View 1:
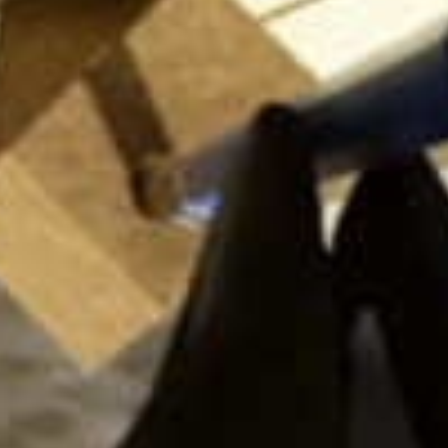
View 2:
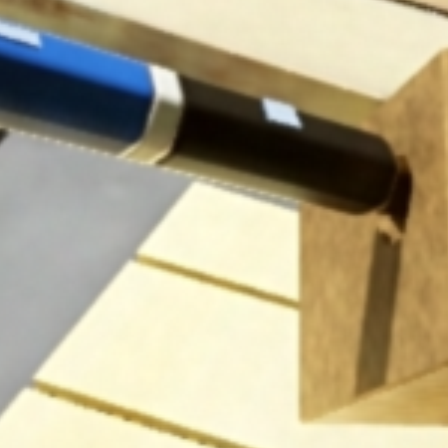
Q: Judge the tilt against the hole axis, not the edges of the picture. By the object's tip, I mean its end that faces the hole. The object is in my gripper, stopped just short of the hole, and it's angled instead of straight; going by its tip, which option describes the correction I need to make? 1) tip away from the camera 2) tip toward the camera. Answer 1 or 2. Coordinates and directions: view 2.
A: 2
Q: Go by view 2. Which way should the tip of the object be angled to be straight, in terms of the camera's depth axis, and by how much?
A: Toward the camera, 11°
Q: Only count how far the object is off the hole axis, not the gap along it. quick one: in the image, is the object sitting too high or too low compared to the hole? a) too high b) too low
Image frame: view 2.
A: a
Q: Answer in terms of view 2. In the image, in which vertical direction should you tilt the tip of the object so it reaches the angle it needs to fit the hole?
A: Up
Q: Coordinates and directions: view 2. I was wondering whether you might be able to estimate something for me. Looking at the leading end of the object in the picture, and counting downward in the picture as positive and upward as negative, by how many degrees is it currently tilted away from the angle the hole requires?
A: +7°
